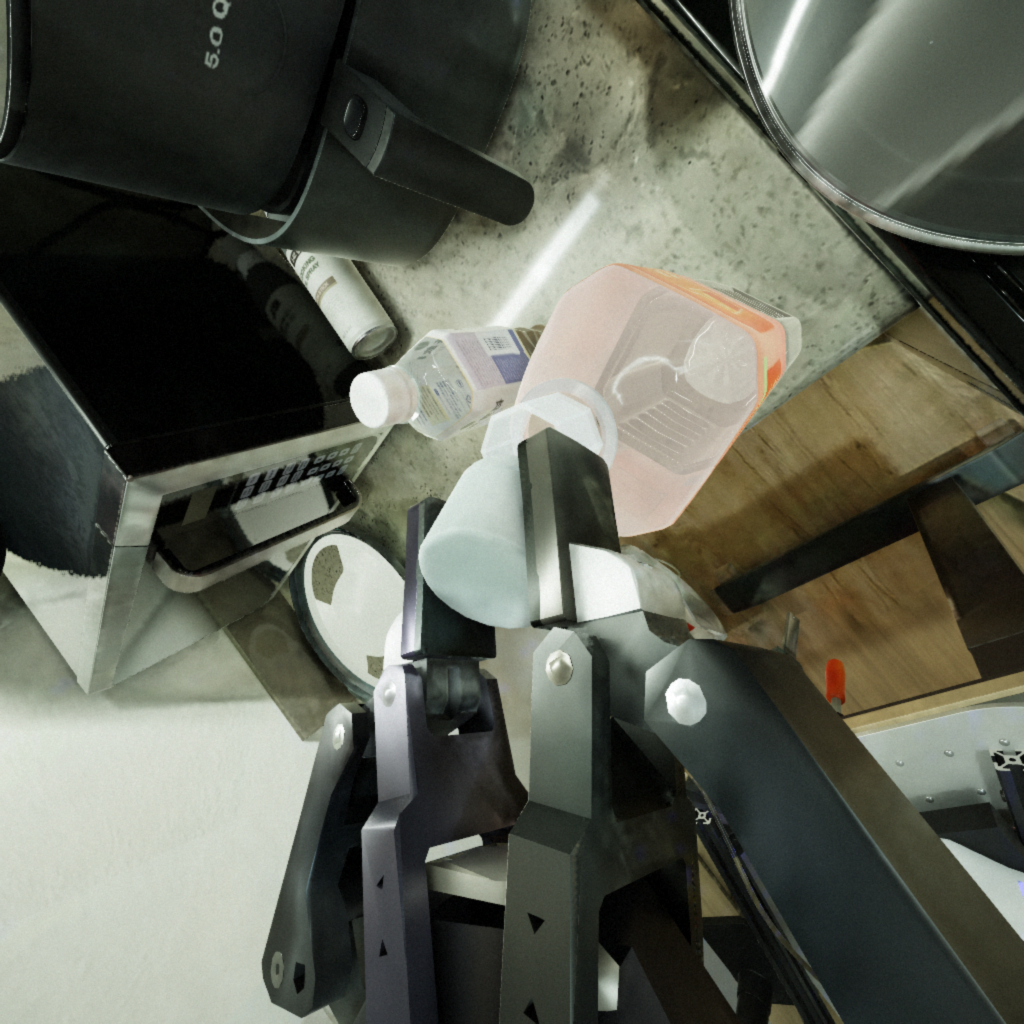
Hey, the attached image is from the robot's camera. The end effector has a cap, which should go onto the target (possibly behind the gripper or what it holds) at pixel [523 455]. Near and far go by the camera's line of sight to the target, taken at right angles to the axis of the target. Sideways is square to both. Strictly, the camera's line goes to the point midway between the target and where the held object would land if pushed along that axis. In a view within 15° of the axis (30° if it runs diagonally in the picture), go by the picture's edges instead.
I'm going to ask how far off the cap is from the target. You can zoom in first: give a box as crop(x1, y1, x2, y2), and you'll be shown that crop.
crop(370, 350, 650, 630)
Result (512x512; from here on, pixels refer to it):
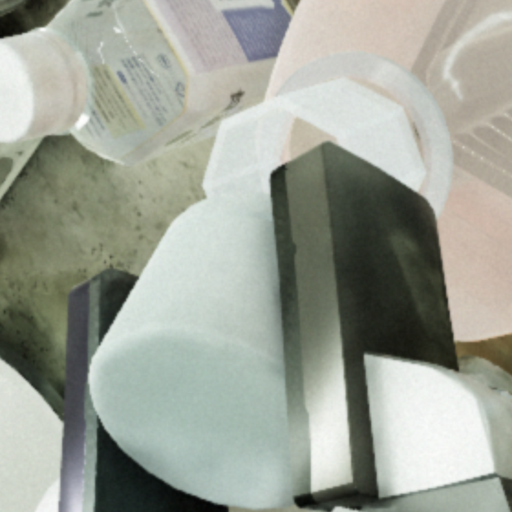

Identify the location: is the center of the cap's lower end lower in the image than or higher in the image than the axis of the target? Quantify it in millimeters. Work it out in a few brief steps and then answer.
Leading end at (273, 292), target at (281, 192)
Gap along the axis ≈ 11.6 mm
Pushed straight on, it lands at (315, 265)
Its miss has a component of 79.9 px toward the bottom of the picture
Scale that way ≈ 7.25 px/mm
Offset = 79.9 / 7.25 = 11.0 mm
Answer: 11.0 mm lower

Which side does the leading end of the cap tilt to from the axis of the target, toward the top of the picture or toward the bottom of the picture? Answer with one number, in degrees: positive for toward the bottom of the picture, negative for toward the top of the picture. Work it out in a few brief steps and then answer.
Leading end at (273, 292)
20 mm back along its center line: (221, 408)
If it were straight, that would be at (181, 352)
The difference has a component of 69.8 px toward the bottom of the picture
At about 8.93 px/mm, that's 69.8 / 8.93 = 7.8 mm
Its back end leans asin(7.8 / 20) = 23° that way, so its leading end points toward the top of the picture
Answer: -23

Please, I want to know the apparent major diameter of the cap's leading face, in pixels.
244

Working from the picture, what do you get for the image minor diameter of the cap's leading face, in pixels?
175

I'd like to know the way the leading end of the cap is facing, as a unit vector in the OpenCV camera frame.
[0.30, -0.65, 0.70]
